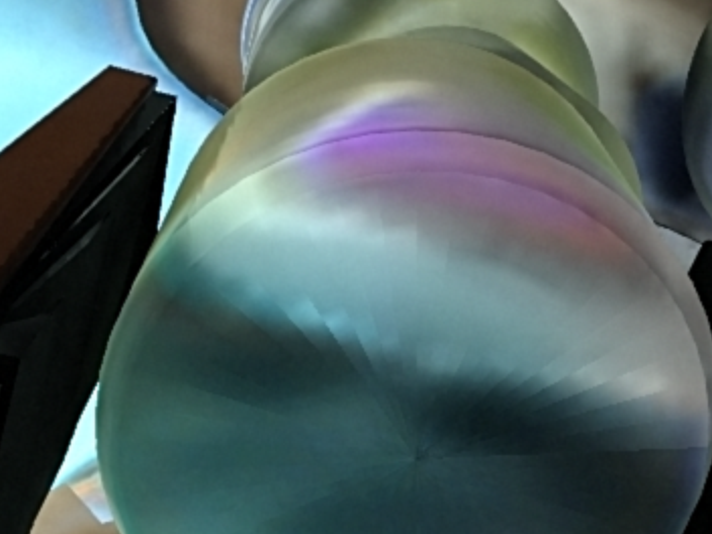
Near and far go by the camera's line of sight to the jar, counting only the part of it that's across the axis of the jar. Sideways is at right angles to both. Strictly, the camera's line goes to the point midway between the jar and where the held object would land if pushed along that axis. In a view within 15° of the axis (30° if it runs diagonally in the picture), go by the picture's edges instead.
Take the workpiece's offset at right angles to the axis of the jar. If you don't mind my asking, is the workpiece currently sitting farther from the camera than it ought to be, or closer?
closer
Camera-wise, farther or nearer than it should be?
Nearer
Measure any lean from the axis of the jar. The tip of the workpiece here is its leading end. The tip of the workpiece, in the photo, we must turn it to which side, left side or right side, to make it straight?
left
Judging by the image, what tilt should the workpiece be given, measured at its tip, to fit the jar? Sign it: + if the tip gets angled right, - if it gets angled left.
-8.0°
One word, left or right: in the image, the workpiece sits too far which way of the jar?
left
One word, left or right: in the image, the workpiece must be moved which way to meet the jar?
right
